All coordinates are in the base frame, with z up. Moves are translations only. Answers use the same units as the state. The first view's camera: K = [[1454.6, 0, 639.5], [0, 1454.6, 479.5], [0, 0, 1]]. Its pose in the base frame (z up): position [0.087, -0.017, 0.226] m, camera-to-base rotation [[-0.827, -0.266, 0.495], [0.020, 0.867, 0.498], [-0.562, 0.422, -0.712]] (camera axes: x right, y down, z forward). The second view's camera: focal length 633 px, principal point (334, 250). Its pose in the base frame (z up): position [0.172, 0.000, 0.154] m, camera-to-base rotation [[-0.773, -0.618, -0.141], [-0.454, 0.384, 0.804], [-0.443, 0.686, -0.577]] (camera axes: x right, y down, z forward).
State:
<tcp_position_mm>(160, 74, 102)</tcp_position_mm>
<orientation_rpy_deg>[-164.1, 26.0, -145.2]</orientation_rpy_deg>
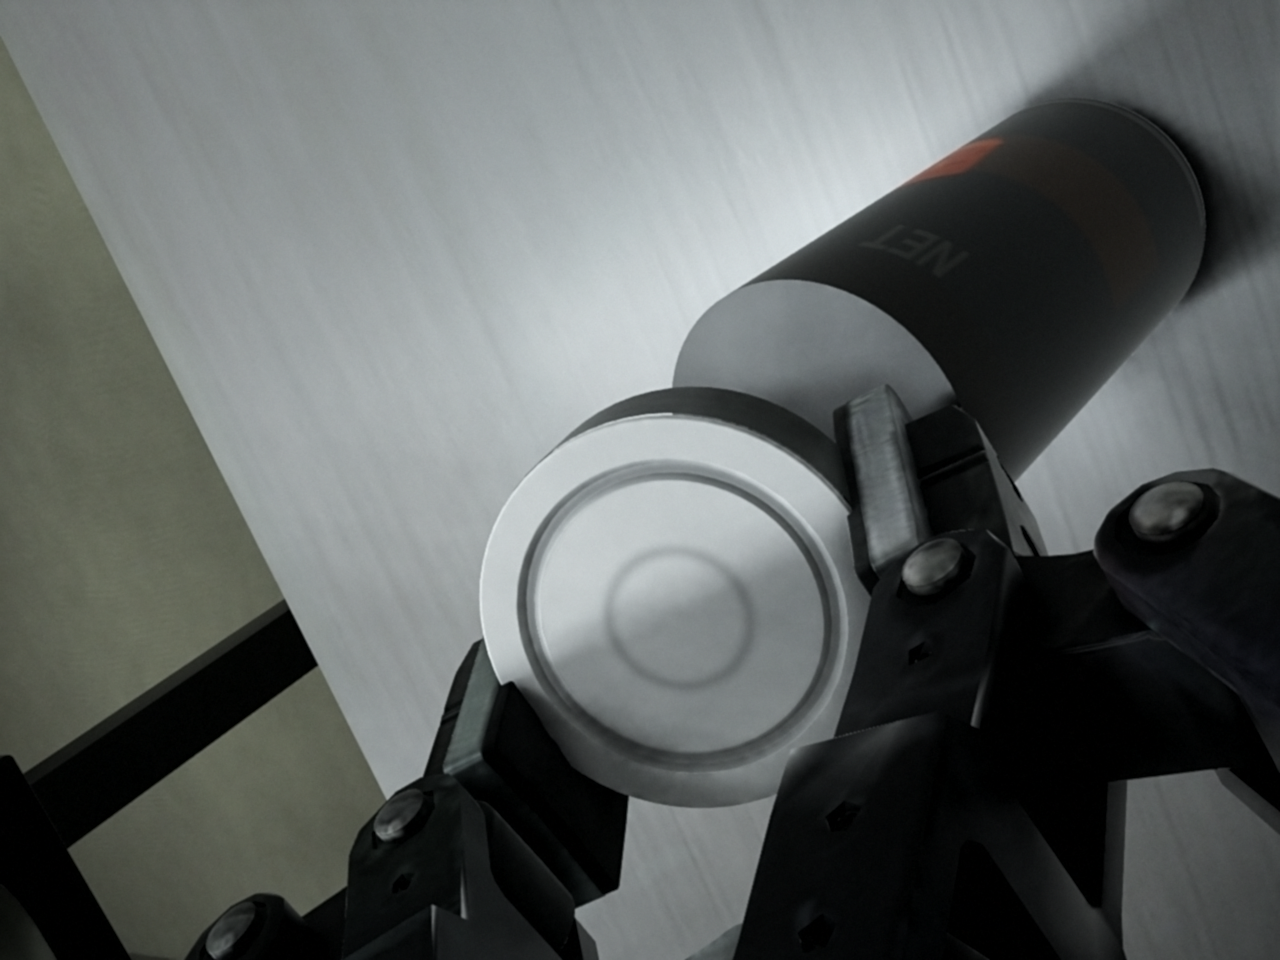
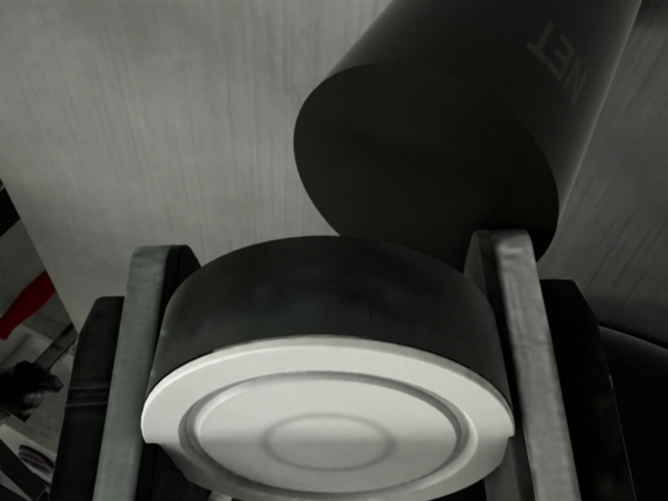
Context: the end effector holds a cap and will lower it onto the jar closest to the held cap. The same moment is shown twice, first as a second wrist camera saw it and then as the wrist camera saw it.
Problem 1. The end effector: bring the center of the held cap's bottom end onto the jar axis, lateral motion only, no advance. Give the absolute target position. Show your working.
Now at (160, 74, 102)
Move by (1, -3, 0)
x: 160 + 1 = 161
y: 74 - 3 = 71
z: 102 + 0 = 102
Answer: (161, 71, 102)
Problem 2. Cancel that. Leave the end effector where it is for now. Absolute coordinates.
(160, 74, 102)
